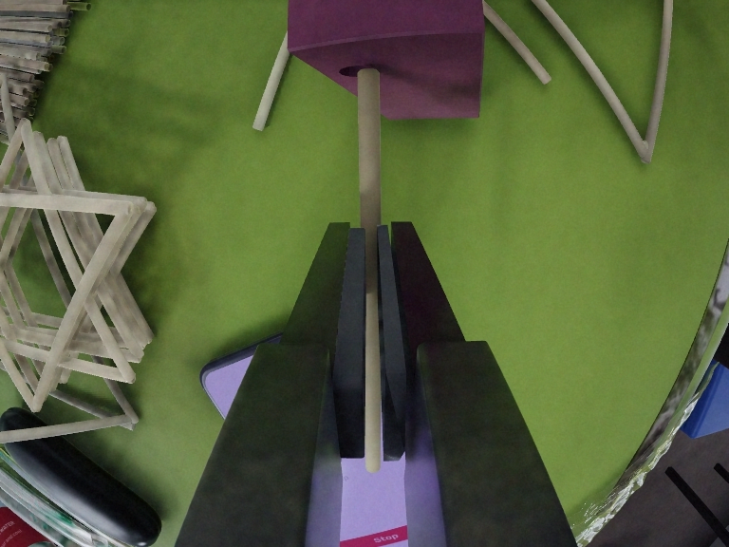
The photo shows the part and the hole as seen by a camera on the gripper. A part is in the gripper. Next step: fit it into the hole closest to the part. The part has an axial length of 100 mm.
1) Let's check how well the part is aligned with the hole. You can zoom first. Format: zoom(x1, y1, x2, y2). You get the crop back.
zoom(230, 0, 470, 240)
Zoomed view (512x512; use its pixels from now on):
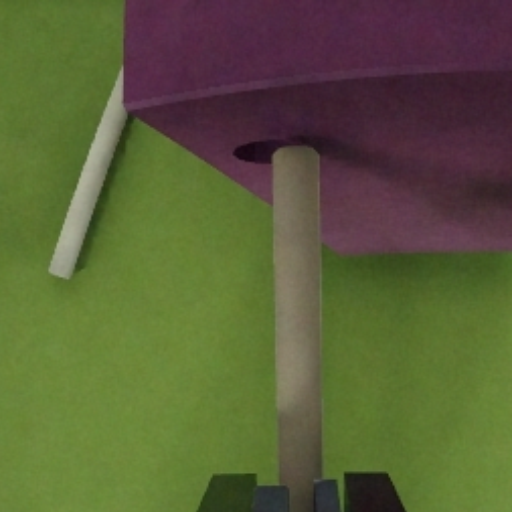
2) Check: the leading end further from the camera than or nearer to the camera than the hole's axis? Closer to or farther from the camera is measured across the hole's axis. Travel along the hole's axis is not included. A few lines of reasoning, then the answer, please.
Leading end at (295, 149), hole at (274, 152)
Gap along the axis ≈ 1.2 mm
Pushed straight in, it lands at (295, 137)
Its miss has a component of 14.8 px nearer to the camera
Scale that way ≈ 3.13 px/mm
Offset = 14.8 / 3.13 = 4.7 mm
=> Nearer
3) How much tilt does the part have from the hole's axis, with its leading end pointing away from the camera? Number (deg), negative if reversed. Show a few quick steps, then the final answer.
If it were straight, the part would be seen about 73° from end-on
It's seen about 78° from end-on
Its tail end leans 78 - 73 = 5° further from the camera, so its leading end points nearer to the camera
=> -5
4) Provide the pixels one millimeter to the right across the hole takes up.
10.4
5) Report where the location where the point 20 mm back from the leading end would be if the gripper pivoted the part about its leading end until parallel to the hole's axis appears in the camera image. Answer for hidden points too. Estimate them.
(300, 363)
